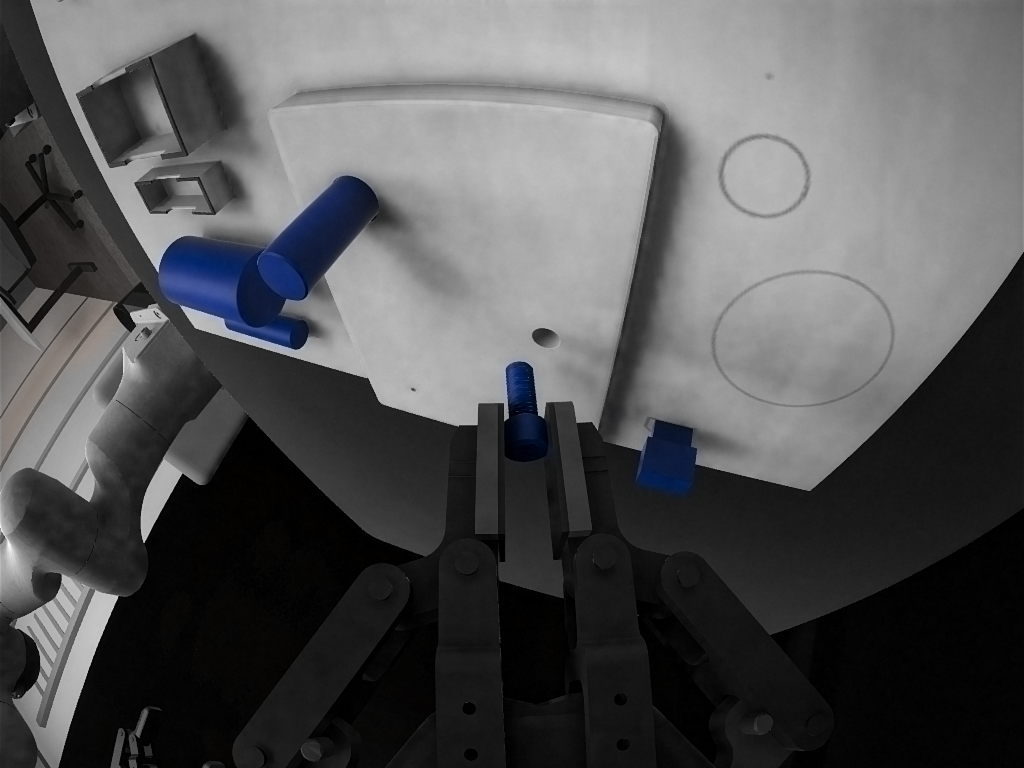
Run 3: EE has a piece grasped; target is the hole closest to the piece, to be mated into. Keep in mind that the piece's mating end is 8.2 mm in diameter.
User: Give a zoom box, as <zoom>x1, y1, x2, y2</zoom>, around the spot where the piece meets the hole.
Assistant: <zoom>420, 300, 620, 500</zoom>
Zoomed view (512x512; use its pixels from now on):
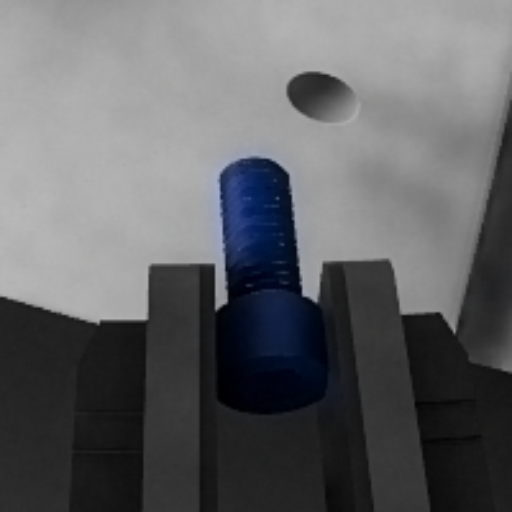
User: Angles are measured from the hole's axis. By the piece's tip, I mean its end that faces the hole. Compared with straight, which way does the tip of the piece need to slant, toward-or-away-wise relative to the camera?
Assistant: Toward the camera
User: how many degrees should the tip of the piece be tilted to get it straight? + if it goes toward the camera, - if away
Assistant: +7°
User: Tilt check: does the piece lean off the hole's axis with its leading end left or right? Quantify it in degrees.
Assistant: left, 21°
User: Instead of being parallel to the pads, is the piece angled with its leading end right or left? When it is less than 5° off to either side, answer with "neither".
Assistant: neither
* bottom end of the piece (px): [254, 178]
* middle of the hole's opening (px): [322, 99]
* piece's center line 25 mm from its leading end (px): [270, 363]
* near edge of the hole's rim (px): [331, 77]
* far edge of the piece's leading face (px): [247, 200]
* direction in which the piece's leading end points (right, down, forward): [-0.06, -0.79, 0.61]
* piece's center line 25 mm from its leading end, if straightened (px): [182, 357]
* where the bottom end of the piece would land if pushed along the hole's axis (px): [289, 90]
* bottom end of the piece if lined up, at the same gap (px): [289, 188]
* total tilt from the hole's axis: 22°
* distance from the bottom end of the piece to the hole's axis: 4.3 mm
